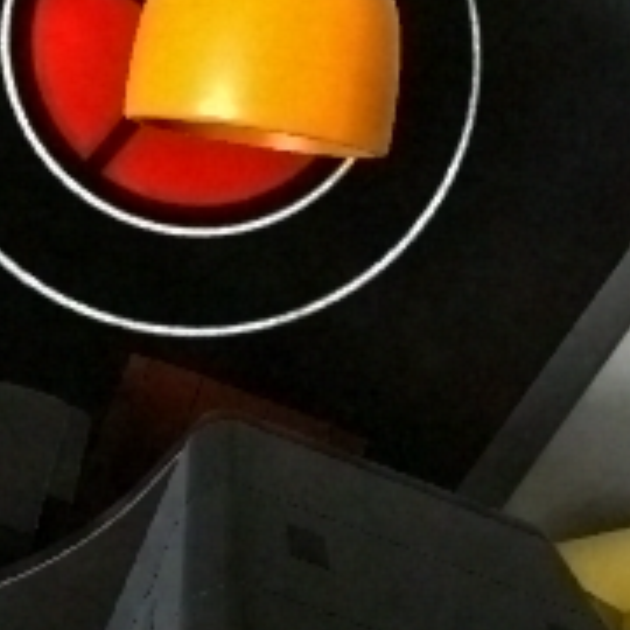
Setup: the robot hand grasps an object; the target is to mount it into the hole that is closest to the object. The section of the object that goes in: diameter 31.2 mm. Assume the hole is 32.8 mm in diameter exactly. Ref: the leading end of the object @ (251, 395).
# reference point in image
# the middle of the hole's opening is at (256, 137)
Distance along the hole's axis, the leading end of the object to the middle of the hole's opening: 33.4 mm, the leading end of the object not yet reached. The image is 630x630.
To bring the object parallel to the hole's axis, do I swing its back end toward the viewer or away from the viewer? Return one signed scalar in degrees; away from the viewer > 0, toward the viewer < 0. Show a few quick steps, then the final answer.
If it were straight, the object would be seen about 98° from end-on
It's seen about 88° from end-on
Its back end leans 98 - 88 = 10° toward the viewer, so its leading end points away from the viewer
=> 10
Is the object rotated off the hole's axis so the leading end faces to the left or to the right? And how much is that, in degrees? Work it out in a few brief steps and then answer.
Leading end at (251, 395)
10 mm back along its center line: (222, 472)
If it were straight, that would be at (239, 475)
The difference has a component of 17.3 px to the left
At about 7.98 px/mm, that's 17.3 / 7.98 = 2.2 mm
Its back end leans asin(2.2 / 10) = 13° that way, so its leading end points to the right
=> right, 13°
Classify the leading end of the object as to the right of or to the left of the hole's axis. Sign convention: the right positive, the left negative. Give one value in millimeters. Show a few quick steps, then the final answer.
Leading end at (251, 395), hole at (256, 137)
Gap along the axis ≈ 33.4 mm
Pushed straight in, it lands at (289, 135)
Its miss has a component of 32.7 px to the right
Scale that way ≈ 7.45 px/mm
Offset = 32.7 / 7.45 = 4.4 mm
=> 4.4
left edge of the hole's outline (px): (137, 120)
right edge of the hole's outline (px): (374, 155)
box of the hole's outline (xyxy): [139, 117, 373, 156]
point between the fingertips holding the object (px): (196, 541)
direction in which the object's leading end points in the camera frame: [0.35, -0.91, 0.24]
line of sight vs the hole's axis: 86°
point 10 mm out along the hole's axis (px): (245, 208)
